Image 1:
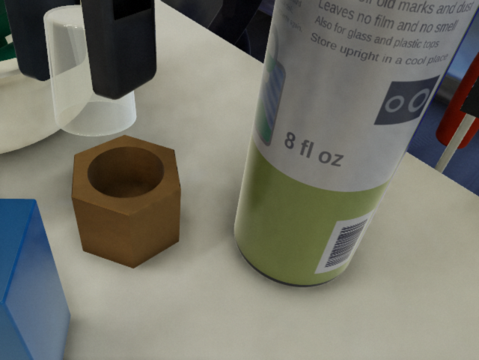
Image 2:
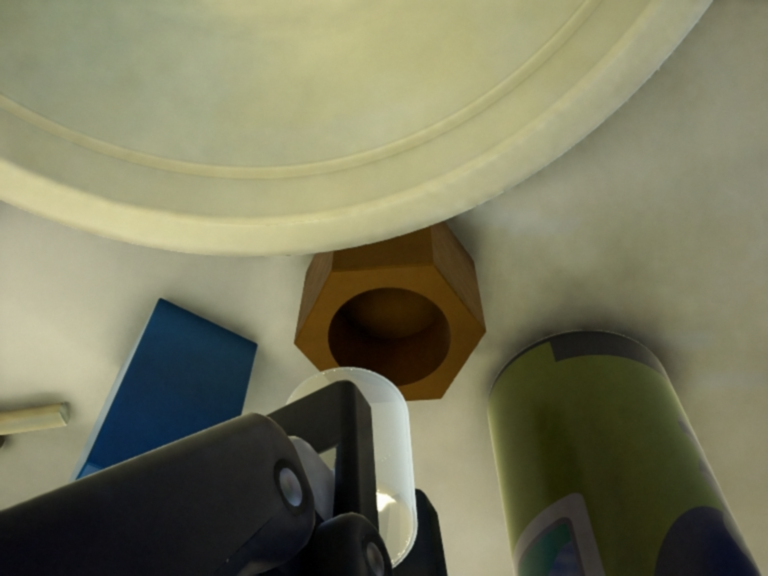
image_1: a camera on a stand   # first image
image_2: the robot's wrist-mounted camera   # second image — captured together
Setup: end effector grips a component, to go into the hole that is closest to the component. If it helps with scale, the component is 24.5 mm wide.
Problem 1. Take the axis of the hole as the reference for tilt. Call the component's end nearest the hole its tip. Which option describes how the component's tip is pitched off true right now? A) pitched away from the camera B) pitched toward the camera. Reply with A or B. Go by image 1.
B
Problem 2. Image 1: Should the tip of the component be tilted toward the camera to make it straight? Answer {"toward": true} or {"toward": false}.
{"toward": false}
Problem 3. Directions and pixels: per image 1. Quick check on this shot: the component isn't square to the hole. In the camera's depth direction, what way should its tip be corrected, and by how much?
Away from the camera, 9°
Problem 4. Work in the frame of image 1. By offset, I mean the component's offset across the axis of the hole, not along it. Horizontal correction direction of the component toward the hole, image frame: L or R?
R
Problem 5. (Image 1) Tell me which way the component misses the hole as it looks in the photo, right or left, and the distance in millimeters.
Left, 8 millimeters
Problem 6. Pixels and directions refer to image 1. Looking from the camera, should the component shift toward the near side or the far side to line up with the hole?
Far side
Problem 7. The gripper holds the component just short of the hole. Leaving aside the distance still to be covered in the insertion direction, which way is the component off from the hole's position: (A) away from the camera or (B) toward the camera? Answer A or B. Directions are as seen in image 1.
B
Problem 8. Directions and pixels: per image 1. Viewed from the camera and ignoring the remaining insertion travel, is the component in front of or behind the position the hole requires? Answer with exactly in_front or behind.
in_front
